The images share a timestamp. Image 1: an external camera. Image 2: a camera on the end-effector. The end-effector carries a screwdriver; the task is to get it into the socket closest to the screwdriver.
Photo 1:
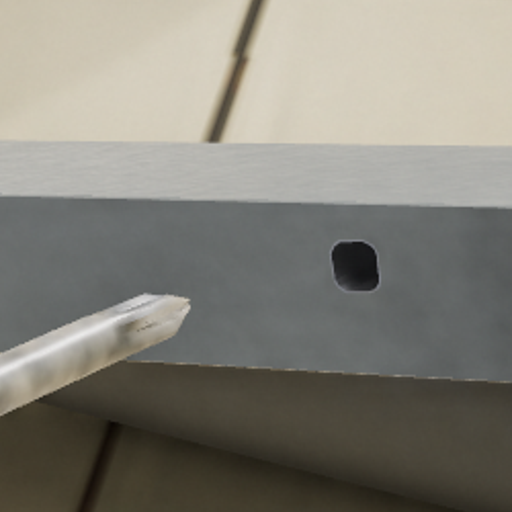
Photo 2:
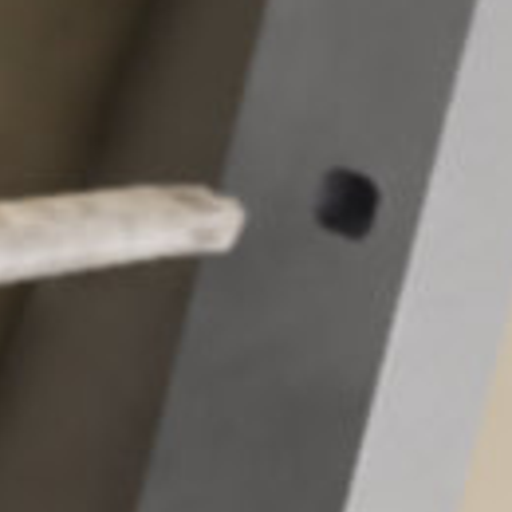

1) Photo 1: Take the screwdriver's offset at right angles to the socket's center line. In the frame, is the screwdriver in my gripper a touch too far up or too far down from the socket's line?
up

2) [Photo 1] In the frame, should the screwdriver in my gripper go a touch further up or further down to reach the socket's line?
down

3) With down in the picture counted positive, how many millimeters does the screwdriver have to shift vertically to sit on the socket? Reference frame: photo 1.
4.6 mm
